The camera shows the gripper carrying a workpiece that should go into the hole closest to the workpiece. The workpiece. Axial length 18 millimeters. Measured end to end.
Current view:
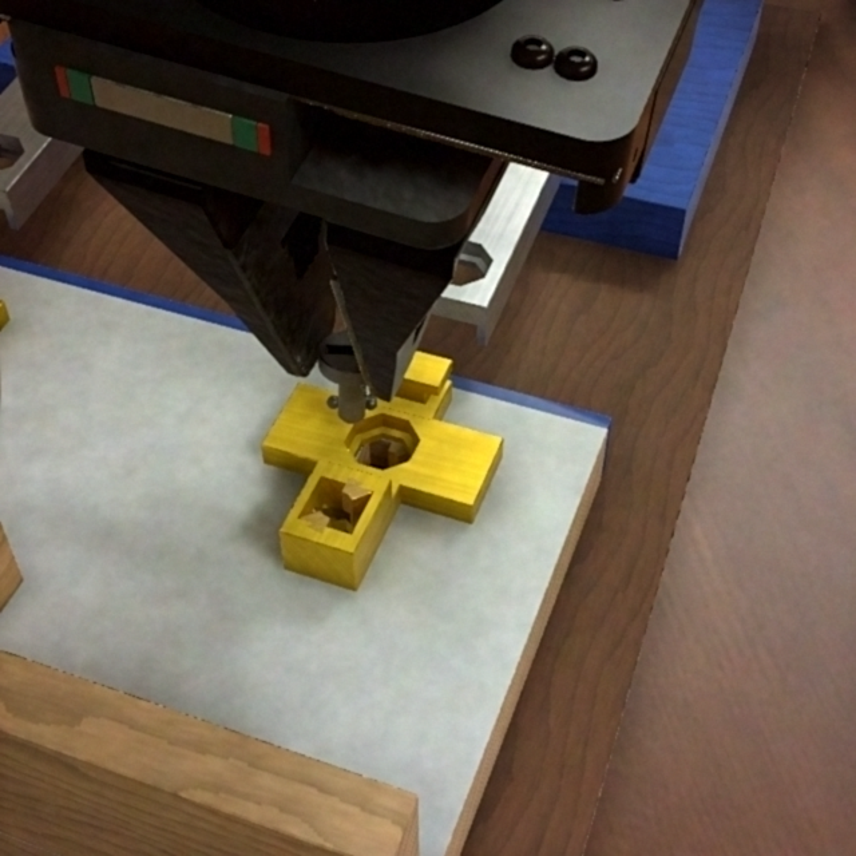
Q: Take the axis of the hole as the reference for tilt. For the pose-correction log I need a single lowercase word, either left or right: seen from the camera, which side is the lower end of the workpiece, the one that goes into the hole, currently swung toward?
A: left

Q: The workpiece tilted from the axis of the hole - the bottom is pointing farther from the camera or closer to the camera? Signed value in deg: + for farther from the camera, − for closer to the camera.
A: -7

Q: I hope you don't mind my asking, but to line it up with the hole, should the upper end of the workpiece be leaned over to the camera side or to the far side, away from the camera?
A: Camera side

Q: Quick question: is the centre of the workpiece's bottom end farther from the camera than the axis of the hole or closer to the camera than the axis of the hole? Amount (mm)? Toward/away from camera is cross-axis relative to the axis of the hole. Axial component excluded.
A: farther, 4 mm

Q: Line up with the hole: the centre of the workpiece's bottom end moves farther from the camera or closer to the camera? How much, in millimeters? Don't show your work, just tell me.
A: closer, 4 mm

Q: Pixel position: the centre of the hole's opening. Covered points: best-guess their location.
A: [382, 441]

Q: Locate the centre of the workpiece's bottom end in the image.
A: [351, 418]

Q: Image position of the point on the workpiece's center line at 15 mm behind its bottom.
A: [353, 363]

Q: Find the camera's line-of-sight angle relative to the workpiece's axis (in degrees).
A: 50°

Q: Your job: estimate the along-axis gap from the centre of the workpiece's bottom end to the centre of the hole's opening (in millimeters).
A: 3 mm

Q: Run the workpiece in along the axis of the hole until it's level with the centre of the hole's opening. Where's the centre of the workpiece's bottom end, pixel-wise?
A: [352, 429]

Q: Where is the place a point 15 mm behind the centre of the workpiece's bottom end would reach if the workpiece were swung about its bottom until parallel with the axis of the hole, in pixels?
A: [347, 369]
